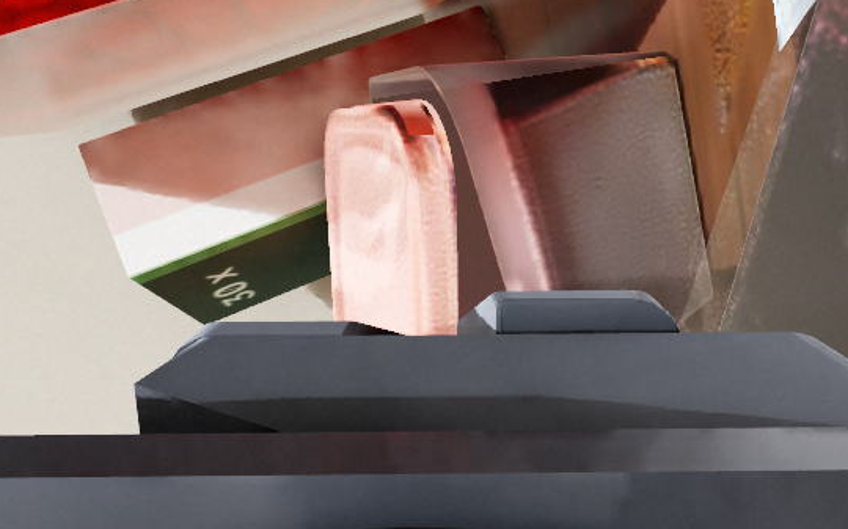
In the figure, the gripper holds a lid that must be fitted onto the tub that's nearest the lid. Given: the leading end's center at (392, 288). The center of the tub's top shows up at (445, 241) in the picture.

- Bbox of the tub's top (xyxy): [360, 58, 559, 464]
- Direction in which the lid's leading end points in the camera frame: [0.94, -0.10, 0.32]
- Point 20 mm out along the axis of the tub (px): (381, 266)
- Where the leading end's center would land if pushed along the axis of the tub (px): (449, 265)
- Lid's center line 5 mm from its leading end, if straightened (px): (376, 294)

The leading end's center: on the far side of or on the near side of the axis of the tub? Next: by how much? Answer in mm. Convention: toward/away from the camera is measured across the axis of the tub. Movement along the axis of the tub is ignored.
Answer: Unclear from this view: probably between 1.0 mm to the near side and 10.0 mm to the far side. A closer look or another angle would help.

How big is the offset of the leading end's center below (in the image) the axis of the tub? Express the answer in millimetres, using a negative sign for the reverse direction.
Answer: +7.1

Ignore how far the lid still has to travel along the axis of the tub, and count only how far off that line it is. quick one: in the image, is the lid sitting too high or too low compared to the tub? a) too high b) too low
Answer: b

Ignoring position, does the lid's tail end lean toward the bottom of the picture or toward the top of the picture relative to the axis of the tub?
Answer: Up

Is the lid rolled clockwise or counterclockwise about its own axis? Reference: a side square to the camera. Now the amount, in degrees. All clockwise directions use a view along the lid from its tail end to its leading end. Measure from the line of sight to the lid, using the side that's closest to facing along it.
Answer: 15 degrees clockwise

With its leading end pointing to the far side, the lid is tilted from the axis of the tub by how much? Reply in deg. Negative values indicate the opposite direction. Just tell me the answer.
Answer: +10
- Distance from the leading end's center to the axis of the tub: 9.8 mm
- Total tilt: 18 degrees
